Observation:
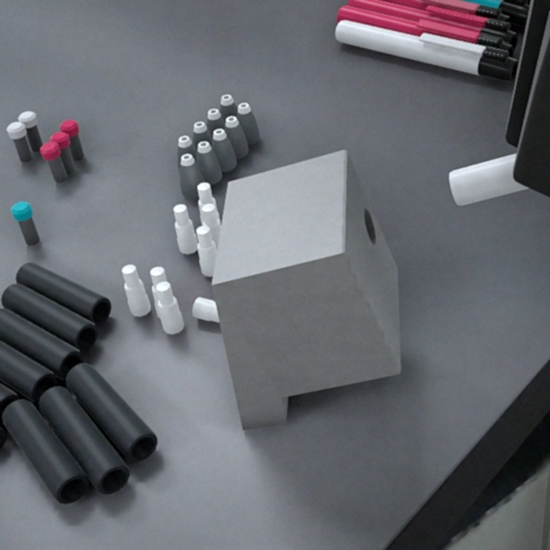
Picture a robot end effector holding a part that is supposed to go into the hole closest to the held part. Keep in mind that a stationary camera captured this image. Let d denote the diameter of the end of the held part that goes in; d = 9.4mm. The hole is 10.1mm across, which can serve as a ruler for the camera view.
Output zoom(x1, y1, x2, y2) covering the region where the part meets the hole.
zoom(320, 130, 550, 360)
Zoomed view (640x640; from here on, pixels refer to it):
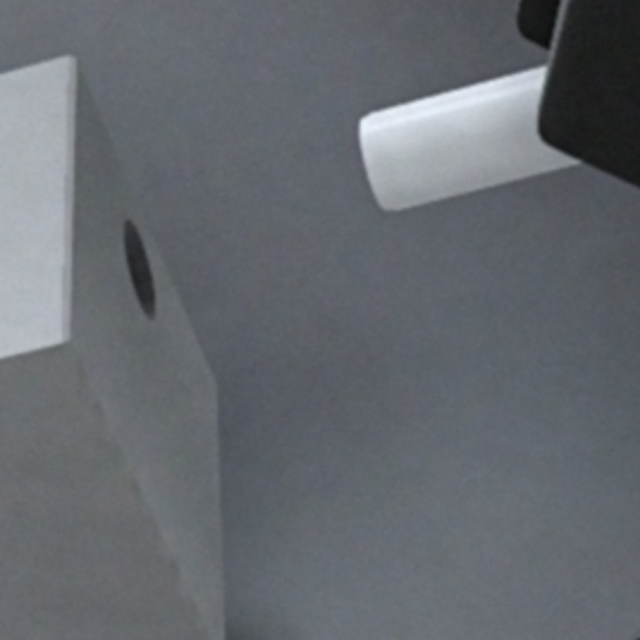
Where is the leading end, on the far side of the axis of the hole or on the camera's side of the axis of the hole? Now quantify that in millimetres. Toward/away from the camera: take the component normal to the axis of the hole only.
far side, 7.1 mm
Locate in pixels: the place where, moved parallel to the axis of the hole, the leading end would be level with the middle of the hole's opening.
(143, 223)
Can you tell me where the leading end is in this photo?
(374, 164)
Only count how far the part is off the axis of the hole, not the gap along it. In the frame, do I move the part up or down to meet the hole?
down
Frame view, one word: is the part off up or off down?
up
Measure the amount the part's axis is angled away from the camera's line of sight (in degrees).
79 deg
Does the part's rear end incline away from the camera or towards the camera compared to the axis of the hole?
towards
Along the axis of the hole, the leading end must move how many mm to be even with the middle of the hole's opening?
23.2 mm
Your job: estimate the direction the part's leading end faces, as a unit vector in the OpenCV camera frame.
[-0.90, 0.22, 0.38]
